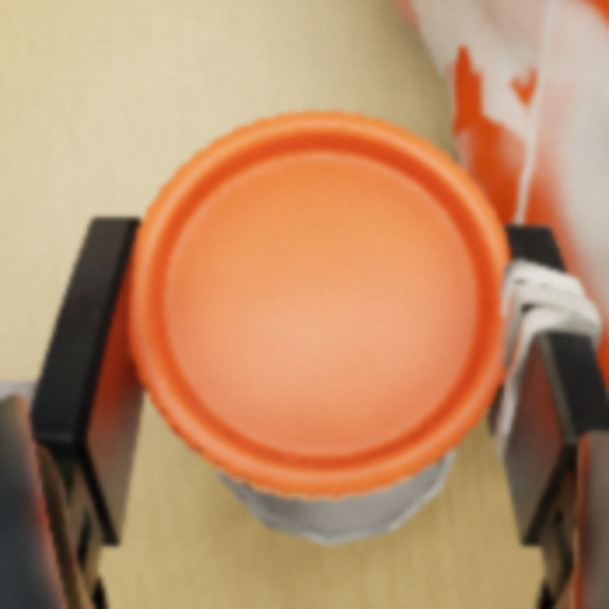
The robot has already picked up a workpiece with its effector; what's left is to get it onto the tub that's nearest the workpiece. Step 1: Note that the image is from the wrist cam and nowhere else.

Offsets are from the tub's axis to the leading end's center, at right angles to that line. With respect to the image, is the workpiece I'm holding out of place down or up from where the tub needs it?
up

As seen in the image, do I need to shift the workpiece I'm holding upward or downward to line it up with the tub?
downward

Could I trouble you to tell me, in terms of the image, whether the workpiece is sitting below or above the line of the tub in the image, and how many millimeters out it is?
Above, 20 mm

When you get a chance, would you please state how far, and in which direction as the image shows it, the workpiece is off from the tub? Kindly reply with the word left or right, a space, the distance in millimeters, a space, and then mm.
left 2 mm

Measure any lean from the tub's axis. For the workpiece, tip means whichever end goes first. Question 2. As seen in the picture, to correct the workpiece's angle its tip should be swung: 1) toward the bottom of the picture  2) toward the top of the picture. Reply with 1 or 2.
2

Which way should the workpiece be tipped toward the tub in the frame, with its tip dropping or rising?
rising

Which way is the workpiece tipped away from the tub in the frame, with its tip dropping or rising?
dropping
